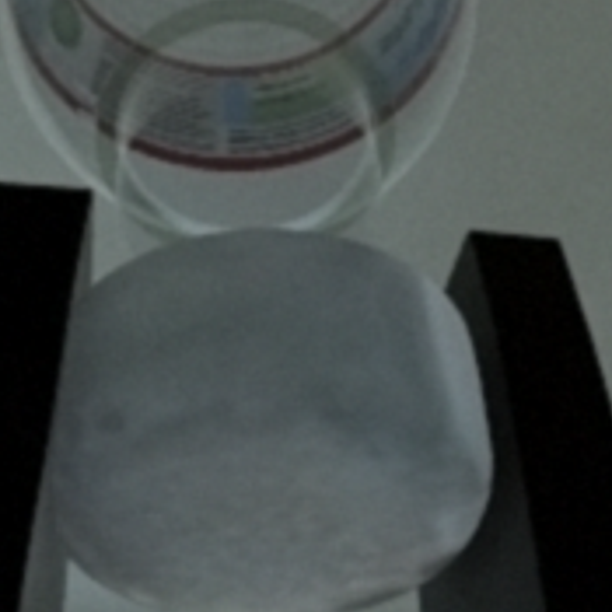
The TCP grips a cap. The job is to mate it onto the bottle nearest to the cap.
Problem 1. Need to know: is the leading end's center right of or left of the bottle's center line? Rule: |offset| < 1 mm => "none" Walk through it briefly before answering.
Leading end at (262, 385), bottle at (249, 201)
Gap along the axis ≈ 20.2 mm
Pushed straight on, it lands at (253, 217)
Its miss has a component of 3.8 px right
Scale that way ≈ 12.03 px/mm
Offset = 3.8 / 12.03 = 0.3 mm
So: none
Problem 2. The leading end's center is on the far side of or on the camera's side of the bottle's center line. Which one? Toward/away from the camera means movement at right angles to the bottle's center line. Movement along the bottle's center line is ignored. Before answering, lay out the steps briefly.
Leading end at (262, 385), bottle at (249, 201)
Gap along the axis ≈ 20.2 mm
Pushed straight on, it lands at (253, 217)
Its miss has a component of 16.2 px away from the camera
Scale that way ≈ 10.05 px/mm
Offset = 16.2 / 10.05 = 1.6 mm
So: far side
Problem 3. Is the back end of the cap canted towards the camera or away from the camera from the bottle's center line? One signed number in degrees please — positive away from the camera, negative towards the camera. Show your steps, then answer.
Leading end at (262, 385)
10 mm back along its center line: (265, 509)
If it were straight, that would be at (268, 500)
The difference has a component of 9.8 px away from the camera
At about 10.42 px/mm, that's 9.8 / 10.42 = 0.9 mm
Its back end leans asin(0.9 / 10) = 5° that way, so its leading end points towards the camera
So: +5
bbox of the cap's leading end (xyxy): [51, 221, 471, 503]
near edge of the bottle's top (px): (242, 78)
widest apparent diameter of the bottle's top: 270 px
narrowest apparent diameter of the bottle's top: 226 px
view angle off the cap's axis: 49 degrees
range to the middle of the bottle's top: 8.0 cm
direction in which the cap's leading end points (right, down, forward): [0.00, -0.67, 0.74]
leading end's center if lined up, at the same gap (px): (256, 367)
